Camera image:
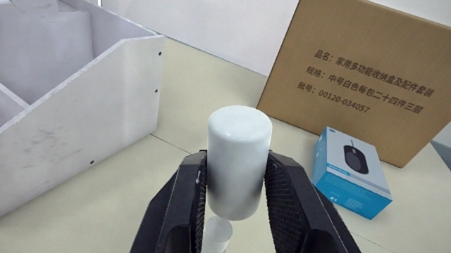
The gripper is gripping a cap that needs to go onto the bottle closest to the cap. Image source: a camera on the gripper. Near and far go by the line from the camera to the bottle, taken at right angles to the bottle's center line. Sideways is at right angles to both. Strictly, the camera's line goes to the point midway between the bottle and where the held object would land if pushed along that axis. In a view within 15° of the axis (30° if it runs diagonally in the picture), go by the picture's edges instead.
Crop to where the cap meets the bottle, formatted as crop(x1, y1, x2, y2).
crop(120, 43, 330, 253)
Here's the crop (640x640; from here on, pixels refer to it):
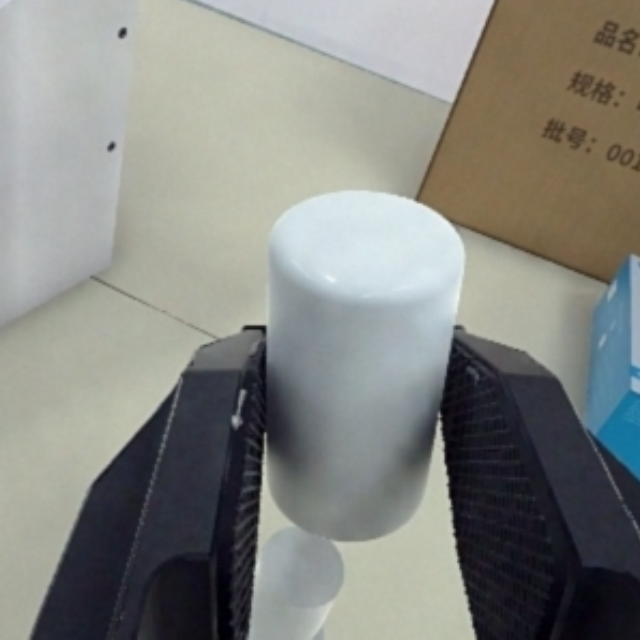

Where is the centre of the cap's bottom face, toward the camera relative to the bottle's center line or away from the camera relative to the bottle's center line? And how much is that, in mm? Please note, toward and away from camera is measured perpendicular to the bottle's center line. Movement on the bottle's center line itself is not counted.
1.7 mm away

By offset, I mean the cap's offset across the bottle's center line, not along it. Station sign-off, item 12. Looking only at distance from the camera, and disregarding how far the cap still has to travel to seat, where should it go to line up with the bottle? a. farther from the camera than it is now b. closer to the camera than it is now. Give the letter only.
b

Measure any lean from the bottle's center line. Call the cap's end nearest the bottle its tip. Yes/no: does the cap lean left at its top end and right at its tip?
yes

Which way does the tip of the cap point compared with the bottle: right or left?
Right

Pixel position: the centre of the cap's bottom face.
[345, 472]

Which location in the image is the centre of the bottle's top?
[304, 562]

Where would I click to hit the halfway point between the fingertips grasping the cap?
[349, 338]

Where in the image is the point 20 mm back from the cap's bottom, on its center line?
[354, 374]

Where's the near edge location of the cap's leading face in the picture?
[317, 538]

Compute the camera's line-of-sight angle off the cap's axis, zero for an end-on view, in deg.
39

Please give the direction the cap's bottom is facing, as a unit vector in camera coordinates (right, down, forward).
[-0.04, 0.83, 0.55]

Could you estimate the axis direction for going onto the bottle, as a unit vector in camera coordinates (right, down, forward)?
[-0.26, 0.79, 0.56]

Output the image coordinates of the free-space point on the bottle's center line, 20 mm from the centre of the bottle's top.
[336, 491]

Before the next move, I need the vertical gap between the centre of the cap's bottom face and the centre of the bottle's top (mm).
22.8

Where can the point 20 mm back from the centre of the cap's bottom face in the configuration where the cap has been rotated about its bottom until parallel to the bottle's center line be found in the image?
[387, 381]

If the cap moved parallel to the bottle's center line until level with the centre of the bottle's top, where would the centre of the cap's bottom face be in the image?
[308, 554]
